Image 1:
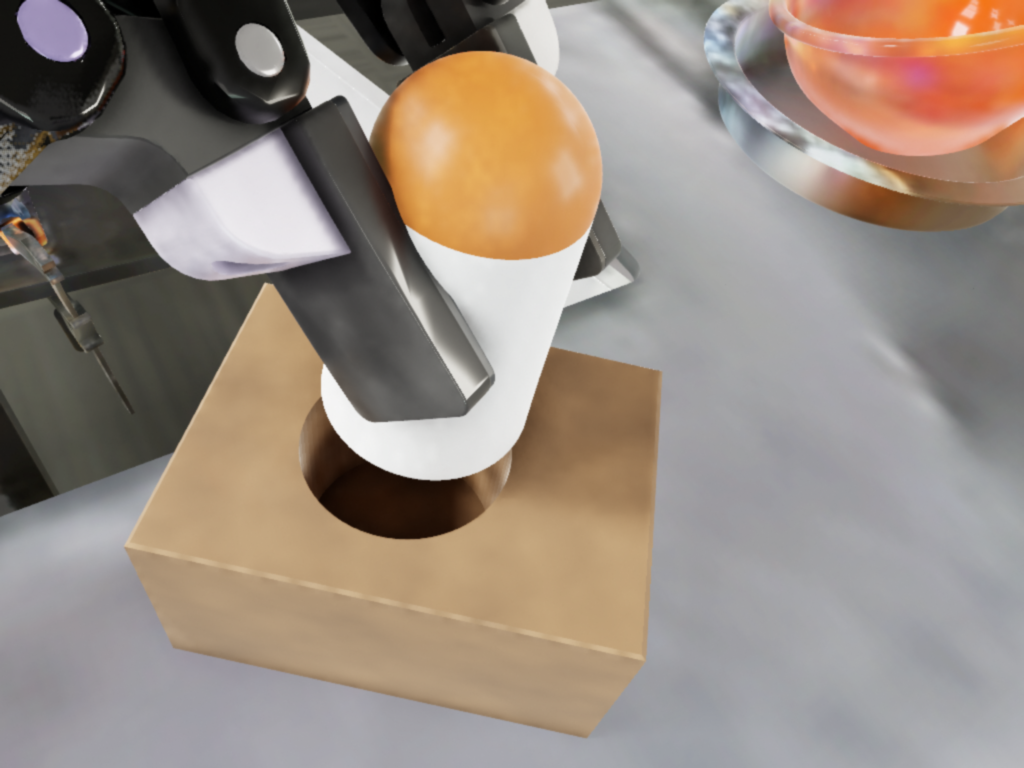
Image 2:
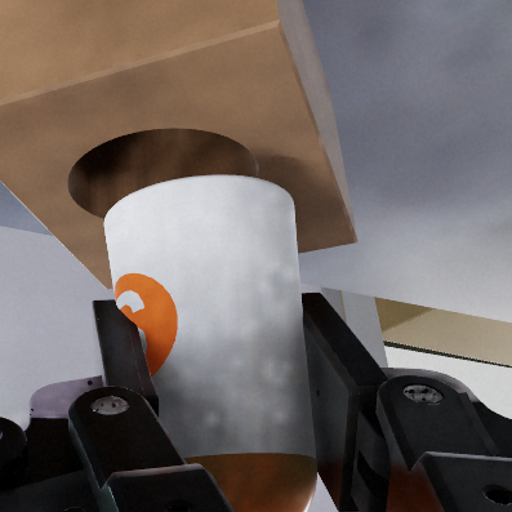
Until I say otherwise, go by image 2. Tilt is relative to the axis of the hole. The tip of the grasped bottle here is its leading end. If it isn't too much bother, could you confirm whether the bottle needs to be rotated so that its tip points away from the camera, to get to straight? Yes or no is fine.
Yes

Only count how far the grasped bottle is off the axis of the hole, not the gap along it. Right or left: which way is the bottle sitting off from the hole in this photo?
right

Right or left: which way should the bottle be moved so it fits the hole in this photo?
left
